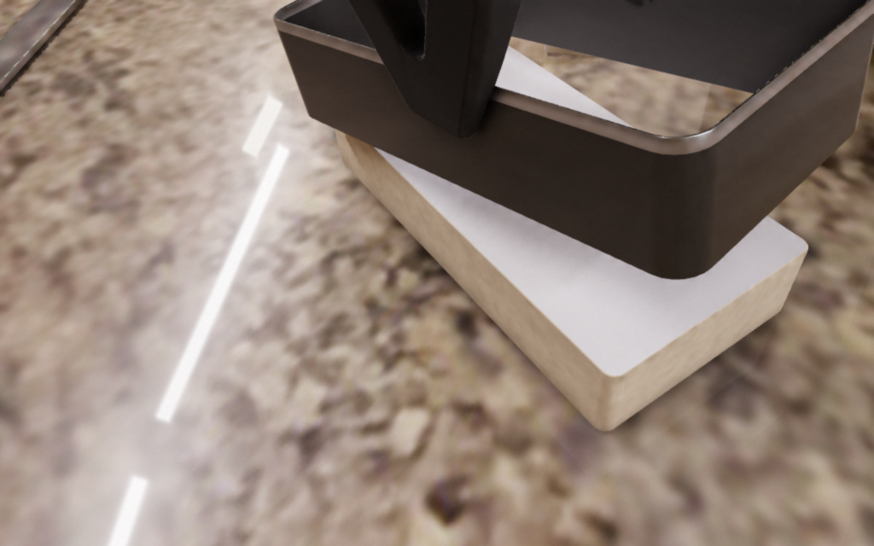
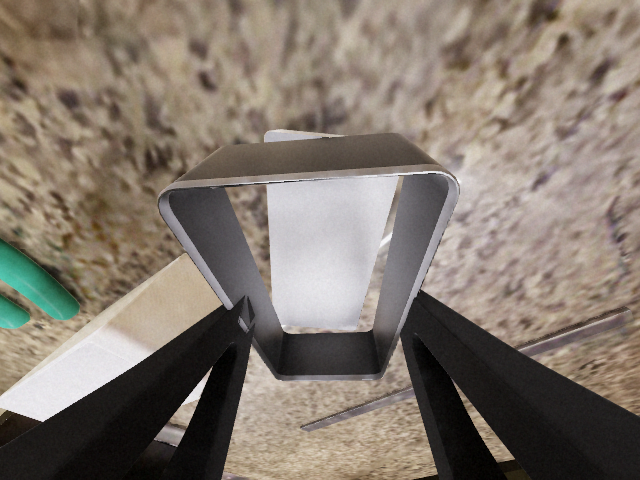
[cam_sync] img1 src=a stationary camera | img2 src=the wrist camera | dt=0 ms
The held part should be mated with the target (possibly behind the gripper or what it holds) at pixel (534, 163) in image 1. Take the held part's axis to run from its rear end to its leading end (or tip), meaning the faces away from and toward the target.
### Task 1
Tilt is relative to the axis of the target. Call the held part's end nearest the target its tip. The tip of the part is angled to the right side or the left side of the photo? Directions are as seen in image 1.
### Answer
It is angled to the right side.
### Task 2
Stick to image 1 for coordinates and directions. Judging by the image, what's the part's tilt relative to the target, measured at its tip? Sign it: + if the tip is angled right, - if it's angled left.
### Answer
8.0°
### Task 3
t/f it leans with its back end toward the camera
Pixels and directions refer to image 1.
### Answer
false
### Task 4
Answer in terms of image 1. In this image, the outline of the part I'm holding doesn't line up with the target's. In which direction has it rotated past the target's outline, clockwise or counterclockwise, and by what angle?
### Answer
Counterclockwise, 9.1°.
